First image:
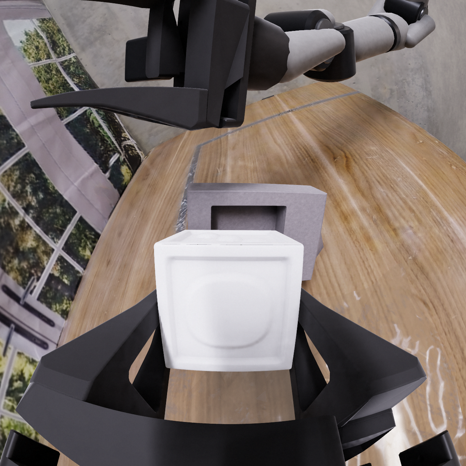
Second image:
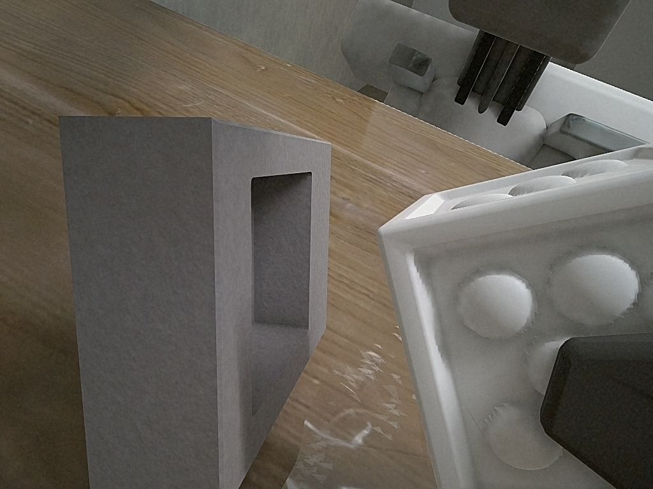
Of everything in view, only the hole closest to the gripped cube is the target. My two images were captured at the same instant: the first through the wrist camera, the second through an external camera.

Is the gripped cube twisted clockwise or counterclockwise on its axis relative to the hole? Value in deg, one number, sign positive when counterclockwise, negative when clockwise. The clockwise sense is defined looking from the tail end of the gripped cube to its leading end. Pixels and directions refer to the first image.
1

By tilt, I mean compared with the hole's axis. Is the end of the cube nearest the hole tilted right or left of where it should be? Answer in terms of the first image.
right

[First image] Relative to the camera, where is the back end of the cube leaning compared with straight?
Toward the camera

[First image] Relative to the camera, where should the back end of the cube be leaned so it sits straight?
Away from the camera

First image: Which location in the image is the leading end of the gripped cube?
(229, 275)

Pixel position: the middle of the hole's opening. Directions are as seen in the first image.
(247, 241)

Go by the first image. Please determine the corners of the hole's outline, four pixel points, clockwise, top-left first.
(211, 205), (286, 205), (278, 271), (211, 274)

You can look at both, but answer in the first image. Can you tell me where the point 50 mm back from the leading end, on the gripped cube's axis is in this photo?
(228, 312)

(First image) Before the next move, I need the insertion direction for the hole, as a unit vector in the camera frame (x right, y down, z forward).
[-0.14, -0.38, 0.91]

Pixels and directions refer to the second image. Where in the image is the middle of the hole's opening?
(287, 274)

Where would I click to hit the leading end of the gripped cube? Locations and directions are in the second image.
(430, 326)

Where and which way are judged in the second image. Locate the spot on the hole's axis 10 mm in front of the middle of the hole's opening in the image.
(323, 277)

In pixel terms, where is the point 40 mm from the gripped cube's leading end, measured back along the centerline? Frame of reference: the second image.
(646, 301)

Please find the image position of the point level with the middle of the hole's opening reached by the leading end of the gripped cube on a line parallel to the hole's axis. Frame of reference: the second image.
(264, 310)

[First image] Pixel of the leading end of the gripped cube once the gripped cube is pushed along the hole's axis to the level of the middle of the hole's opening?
(222, 247)

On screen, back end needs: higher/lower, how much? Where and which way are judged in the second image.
Lower, 13°

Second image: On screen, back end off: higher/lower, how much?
Higher, 13°

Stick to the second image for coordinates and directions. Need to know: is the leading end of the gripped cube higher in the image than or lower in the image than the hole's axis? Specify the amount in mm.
lower, 9.6 mm

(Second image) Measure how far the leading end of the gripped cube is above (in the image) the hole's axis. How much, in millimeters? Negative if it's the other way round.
-9.6
